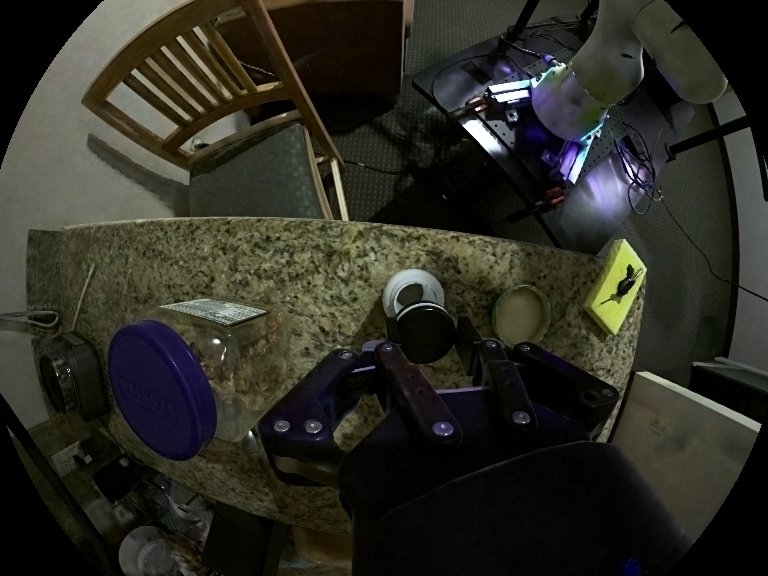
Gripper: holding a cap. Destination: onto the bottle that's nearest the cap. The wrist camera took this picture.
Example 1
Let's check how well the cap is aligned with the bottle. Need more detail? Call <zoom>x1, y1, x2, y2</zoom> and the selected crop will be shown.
<zoom>380, 270, 510, 400</zoom>
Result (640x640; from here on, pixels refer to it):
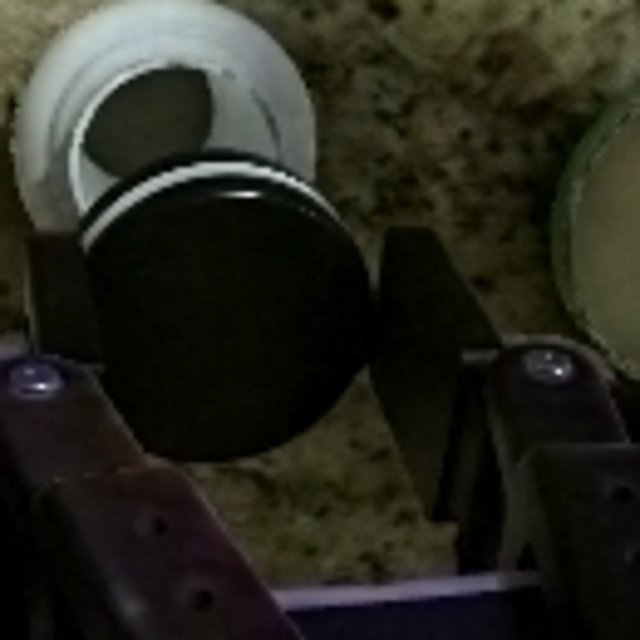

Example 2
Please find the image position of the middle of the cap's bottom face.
(204, 288)

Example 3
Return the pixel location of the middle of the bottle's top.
(177, 165)

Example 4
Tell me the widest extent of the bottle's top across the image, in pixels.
216 px

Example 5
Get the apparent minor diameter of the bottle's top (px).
210 px

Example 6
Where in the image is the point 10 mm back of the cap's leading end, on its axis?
(218, 321)

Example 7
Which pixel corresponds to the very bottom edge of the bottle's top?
(175, 271)

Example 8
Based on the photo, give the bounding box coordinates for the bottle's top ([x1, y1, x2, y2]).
[69, 57, 283, 270]

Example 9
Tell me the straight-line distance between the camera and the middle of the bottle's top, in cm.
20.1 cm

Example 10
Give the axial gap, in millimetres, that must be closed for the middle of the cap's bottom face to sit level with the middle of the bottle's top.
Hard to tell from nearly end-on: probably 5 to 26 mm. A look from the side would help.

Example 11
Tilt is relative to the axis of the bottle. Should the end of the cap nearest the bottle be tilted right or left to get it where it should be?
right

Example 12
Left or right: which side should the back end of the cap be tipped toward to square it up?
Left

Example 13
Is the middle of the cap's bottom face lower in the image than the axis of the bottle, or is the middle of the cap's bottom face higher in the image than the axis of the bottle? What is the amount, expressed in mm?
lower, 14.4 mm

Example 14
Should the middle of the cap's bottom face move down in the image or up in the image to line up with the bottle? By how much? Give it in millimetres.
up, 14.4 mm

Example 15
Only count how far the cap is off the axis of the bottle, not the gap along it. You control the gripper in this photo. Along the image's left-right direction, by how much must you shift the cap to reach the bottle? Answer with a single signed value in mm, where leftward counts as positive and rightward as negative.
+2.3 mm

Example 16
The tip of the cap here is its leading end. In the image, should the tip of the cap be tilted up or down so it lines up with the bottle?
down

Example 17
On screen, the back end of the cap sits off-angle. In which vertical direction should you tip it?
Up
